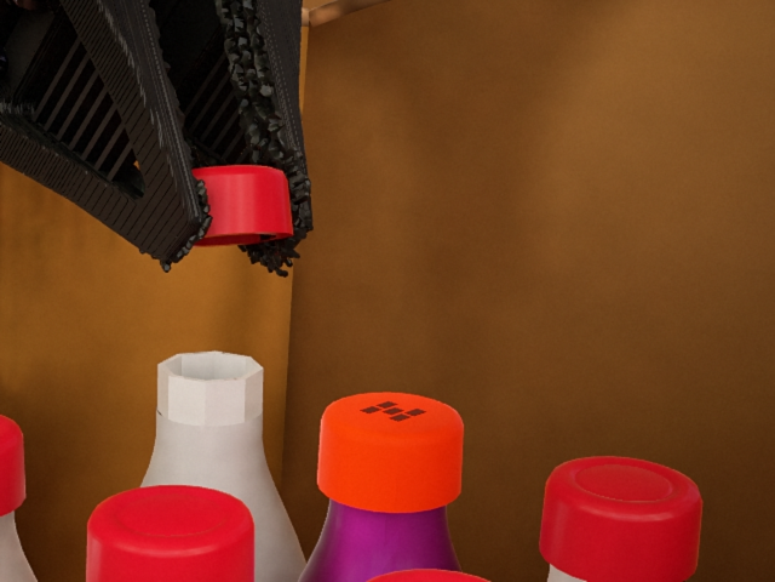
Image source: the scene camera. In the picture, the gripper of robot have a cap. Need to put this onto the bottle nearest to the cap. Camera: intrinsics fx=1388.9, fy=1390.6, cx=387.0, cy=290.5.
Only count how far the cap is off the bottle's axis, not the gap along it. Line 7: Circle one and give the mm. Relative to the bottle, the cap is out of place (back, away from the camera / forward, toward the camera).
Forward, toward the camera, 6 mm
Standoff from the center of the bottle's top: 31 mm
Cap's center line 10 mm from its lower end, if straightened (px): (228, 195)
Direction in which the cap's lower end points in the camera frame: [0.08, 1.00, -0.05]
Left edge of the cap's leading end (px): (160, 244)
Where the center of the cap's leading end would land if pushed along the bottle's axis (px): (224, 373)
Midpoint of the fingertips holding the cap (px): (243, 248)
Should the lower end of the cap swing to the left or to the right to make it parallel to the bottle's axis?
Left
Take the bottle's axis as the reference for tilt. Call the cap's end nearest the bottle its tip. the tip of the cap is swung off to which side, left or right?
right
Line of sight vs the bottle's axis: 73°
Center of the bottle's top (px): (210, 366)
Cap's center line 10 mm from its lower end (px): (223, 195)
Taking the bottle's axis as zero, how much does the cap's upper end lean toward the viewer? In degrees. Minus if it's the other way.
-18
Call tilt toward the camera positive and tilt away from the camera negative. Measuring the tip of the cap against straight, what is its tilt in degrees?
+18°
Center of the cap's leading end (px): (227, 240)
